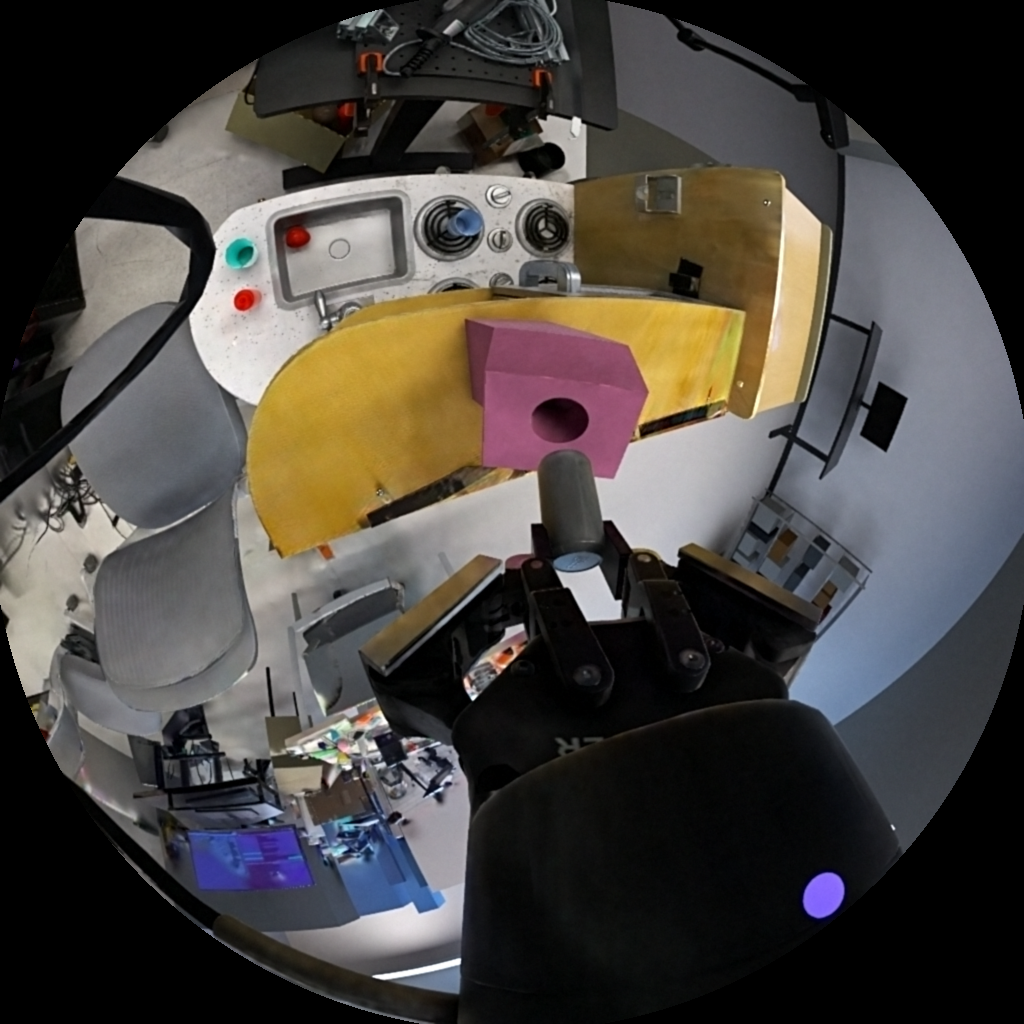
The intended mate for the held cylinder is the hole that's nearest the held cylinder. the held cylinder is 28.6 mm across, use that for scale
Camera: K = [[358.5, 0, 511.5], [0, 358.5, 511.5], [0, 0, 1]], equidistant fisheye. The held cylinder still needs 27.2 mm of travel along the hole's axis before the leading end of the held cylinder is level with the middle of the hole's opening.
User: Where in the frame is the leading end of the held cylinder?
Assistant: (564, 466)
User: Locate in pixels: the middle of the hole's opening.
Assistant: (559, 421)
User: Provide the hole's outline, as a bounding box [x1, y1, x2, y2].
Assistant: [530, 397, 588, 443]
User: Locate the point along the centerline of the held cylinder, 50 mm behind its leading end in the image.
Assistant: (576, 554)
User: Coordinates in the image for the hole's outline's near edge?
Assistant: (557, 397)
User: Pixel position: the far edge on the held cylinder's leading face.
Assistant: (564, 481)
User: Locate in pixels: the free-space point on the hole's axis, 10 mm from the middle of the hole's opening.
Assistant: (560, 433)
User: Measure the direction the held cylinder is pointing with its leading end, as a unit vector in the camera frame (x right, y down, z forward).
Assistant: [-0.03, -0.85, 0.52]
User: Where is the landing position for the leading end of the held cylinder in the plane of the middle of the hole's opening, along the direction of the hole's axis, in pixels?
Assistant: (561, 432)
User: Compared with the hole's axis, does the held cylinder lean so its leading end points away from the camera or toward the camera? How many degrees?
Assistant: Toward, 6.0°
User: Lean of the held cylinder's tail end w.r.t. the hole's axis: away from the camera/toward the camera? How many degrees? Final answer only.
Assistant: Away, 6.0°
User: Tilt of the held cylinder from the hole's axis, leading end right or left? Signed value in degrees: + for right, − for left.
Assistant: -3.8
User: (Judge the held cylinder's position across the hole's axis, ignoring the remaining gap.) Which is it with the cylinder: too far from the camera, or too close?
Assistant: Too far from the camera, 7.9 mm.
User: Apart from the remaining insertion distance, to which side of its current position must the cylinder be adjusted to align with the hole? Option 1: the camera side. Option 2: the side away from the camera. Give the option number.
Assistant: 1
